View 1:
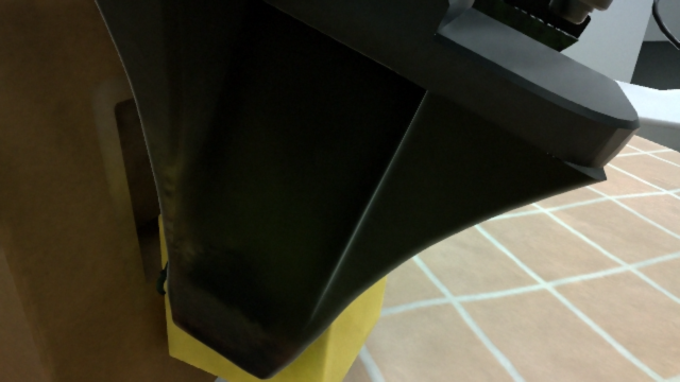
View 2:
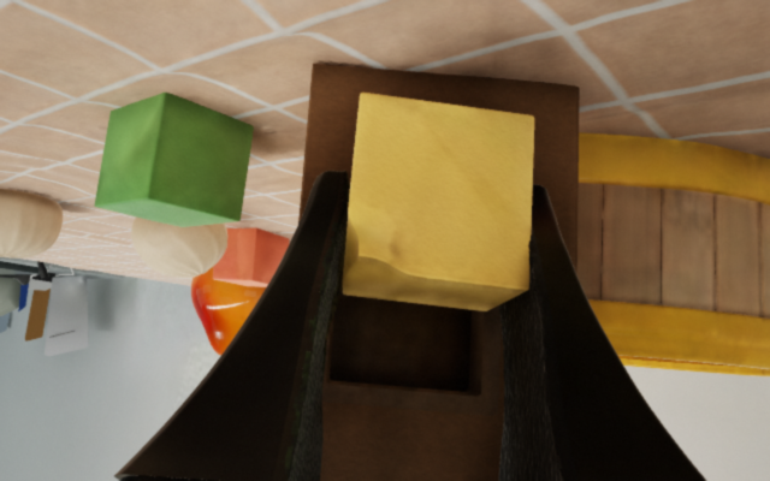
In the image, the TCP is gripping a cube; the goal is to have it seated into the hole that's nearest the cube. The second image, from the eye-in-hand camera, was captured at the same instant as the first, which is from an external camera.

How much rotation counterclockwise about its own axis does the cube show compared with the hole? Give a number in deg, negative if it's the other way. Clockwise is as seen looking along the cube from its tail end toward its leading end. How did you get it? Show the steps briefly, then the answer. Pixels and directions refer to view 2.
Across its leading end, its midline runs from (349, 224) to (490, 239)
Matched to the hole, that would run from (349, 226) to (490, 237)
So it's rolled about 1° clockwise
=> -1
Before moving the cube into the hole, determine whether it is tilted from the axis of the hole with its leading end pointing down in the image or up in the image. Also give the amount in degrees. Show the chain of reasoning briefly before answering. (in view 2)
Leading end at (420, 232)
30 mm back along its center line: (441, 194)
If it were straight, that would be at (435, 203)
The difference has a component of 9.6 px up in the image
At about 5.07 px/mm, that's 9.6 / 5.07 = 1.9 mm
Its tail end leans asin(1.9 / 30) = 4° that way, so its leading end points down in the image
=> down, 4°
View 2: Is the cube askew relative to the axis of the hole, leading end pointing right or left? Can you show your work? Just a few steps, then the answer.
Leading end at (420, 232)
30 mm back along its center line: (441, 194)
If it were straight, that would be at (435, 203)
The difference has a component of 6.3 px right
At about 5.19 px/mm, that's 6.3 / 5.19 = 1.2 mm
Its tail end leans asin(1.2 / 30) = 2° that way, so its leading end points left
=> left
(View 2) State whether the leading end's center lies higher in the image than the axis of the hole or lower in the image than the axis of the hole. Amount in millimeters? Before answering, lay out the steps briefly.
Leading end at (420, 232), hole at (408, 311)
Gap along the axis ≈ 4.6 mm
Pushed straight in, it lands at (418, 235)
Its miss has a component of 76.1 px up in the image
Scale that way ≈ 4.1 px/mm
Offset = 76.1 / 4.1 = 18.6 mm
=> higher, 18.6 mm
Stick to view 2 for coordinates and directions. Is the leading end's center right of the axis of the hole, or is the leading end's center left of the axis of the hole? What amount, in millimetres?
right, 2.6 mm
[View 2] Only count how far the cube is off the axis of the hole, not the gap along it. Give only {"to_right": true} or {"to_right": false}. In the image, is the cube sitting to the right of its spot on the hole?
{"to_right": true}
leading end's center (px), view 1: (216, 250)
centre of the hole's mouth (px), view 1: (195, 167)
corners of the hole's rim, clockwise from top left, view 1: (113, 105), (237, 61), (246, 207), (147, 288)
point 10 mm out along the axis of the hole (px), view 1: (235, 176)
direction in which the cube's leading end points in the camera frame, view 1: [-0.91, -0.27, 0.32]
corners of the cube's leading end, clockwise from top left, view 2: (356, 155), (493, 170), (487, 311), (341, 297)
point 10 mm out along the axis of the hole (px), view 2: (411, 308)
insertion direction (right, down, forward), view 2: [-0.04, 0.17, 0.98]
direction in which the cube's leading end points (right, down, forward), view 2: [-0.08, 0.23, 0.97]
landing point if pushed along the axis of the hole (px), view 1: (199, 245)
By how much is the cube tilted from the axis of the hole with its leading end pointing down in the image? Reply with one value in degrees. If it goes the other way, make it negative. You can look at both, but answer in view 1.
-4
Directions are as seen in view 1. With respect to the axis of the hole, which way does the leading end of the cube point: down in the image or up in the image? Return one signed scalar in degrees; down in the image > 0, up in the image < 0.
-4
